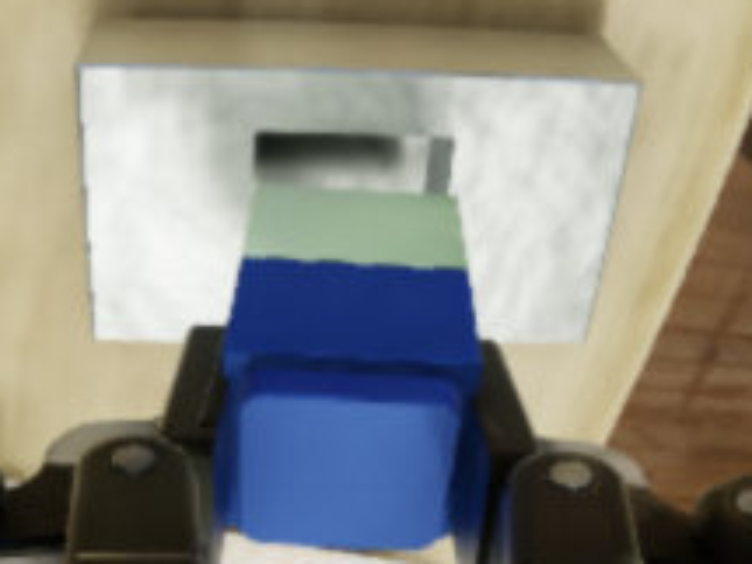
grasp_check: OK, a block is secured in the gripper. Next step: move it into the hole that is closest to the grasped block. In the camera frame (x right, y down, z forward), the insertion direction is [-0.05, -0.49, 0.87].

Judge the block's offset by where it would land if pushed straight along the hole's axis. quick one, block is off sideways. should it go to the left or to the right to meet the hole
to the right
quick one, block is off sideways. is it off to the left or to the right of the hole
to the left
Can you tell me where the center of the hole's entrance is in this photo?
(349, 222)
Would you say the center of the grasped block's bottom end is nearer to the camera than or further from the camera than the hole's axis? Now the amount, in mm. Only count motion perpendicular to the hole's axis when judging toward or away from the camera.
2.9 mm further
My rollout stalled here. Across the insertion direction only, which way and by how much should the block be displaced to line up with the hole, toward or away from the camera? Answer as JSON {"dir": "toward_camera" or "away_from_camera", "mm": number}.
{"dir": "toward_camera", "mm": 2.9}
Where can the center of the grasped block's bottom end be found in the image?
(350, 274)
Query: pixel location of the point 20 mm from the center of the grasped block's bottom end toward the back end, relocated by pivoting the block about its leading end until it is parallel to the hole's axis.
(364, 349)
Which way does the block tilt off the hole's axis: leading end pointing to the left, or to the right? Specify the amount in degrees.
6° right
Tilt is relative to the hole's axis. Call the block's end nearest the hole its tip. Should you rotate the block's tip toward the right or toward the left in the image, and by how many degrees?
Toward the left, 6°
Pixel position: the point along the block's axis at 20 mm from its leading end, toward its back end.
(350, 351)
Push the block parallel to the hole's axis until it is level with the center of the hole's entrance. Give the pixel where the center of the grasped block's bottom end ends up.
(344, 238)
